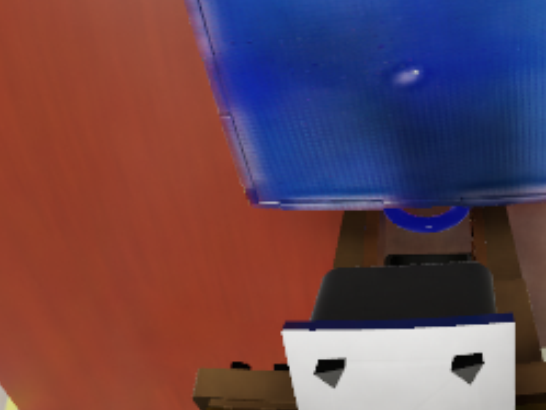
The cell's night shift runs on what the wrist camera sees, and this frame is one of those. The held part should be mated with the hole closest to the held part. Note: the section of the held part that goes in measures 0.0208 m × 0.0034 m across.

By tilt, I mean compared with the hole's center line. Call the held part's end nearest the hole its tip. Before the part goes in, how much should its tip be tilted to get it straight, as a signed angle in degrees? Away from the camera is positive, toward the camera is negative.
+10°
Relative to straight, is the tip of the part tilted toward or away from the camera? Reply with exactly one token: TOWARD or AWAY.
TOWARD
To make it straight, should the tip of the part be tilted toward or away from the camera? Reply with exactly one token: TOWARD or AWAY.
AWAY
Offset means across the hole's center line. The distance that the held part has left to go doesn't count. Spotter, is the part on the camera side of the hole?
No
